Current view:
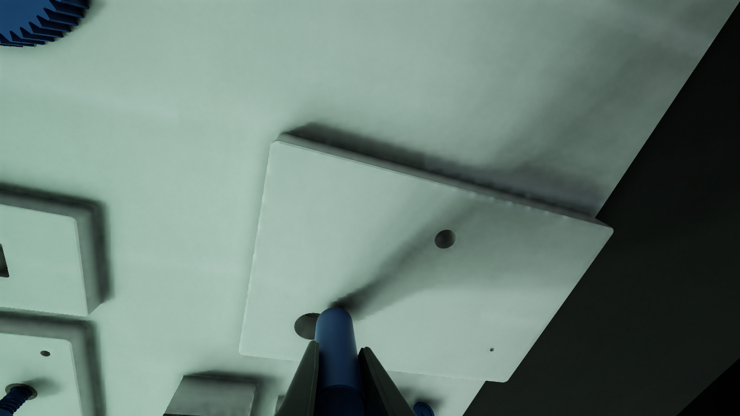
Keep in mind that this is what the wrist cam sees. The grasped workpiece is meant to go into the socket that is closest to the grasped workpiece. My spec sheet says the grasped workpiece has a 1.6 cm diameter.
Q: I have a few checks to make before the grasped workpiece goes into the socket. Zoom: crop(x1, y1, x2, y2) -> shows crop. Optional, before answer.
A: crop(250, 236, 430, 416)
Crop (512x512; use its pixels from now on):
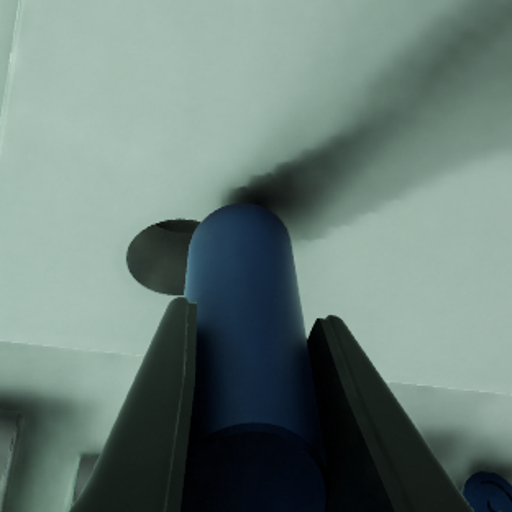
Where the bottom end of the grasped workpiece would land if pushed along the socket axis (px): (240, 225)
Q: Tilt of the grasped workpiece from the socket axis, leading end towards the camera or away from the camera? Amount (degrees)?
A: Away, 20 degrees
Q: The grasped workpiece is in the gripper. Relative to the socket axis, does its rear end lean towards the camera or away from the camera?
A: Towards
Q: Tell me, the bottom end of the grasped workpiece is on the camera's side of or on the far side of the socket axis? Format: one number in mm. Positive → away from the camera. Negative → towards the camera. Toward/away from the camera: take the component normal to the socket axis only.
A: -7
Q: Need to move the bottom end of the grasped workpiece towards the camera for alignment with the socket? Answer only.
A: No
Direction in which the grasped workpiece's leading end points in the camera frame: [-0.14, -0.08, 0.99]
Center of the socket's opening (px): (179, 258)
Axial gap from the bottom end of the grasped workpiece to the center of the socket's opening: 5 mm
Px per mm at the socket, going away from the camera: 4.5
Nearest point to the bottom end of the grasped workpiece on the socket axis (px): (176, 284)
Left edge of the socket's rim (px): (126, 258)
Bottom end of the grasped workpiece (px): (240, 251)
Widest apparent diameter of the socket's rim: 105 px
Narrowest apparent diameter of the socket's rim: 75 px
